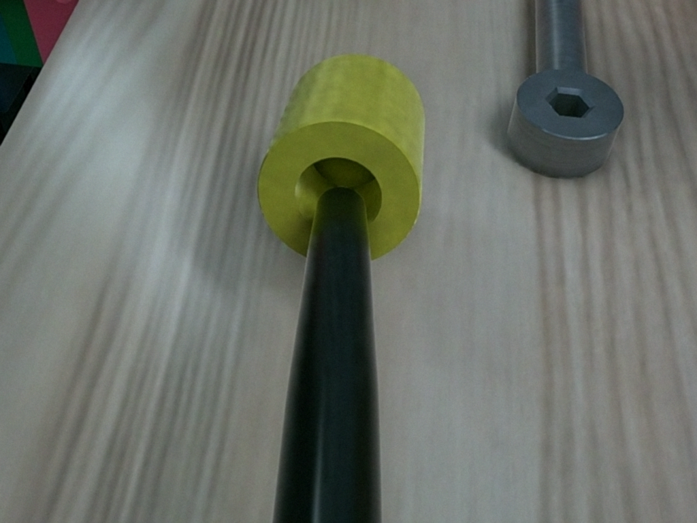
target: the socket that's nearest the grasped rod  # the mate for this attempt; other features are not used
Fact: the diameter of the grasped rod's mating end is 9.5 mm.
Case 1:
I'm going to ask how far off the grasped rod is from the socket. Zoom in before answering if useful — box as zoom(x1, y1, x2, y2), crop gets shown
zoom(230, 110, 480, 360)
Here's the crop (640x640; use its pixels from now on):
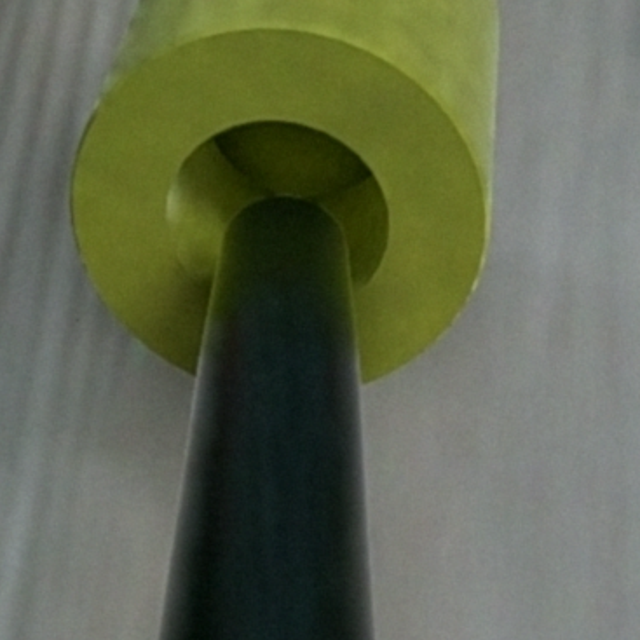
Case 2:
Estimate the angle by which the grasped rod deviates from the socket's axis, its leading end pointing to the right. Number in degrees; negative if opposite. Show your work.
Leading end at (284, 233)
30 mm back along its center line: (271, 540)
If it were straight, that would be at (224, 510)
The difference has a component of 52.8 px to the right
At about 19.22 px/mm, that's 52.8 / 19.22 = 2.7 mm
Its tail end leans asin(2.7 / 30) = 5° that way, so its leading end points to the left
Answer: -5
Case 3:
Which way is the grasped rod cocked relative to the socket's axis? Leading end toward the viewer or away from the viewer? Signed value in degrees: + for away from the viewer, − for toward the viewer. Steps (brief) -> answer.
Leading end at (284, 233)
30 mm back along its center line: (271, 540)
If it were straight, that would be at (224, 510)
The difference has a component of 21.1 px away from the viewer
At about 15.38 px/mm, that's 21.1 / 15.38 = 1.4 mm
Its tail end leans asin(1.4 / 30) = 3° that way, so its leading end points toward the viewer
Answer: -3
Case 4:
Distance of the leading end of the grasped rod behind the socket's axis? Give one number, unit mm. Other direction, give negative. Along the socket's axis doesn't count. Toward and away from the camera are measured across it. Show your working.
Leading end at (284, 233), socket at (277, 222)
Gap along the axis ≈ 0.4 mm
Pushed straight in, it lands at (285, 230)
Its miss has a component of 6.6 px away from the viewer
Scale that way ≈ 13.75 px/mm
Offset = 6.6 / 13.75 = 0.5 mm
Answer: +0.5
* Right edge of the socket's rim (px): (387, 246)
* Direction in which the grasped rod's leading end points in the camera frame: [0.02, -0.59, 0.81]
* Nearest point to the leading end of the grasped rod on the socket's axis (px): (276, 225)
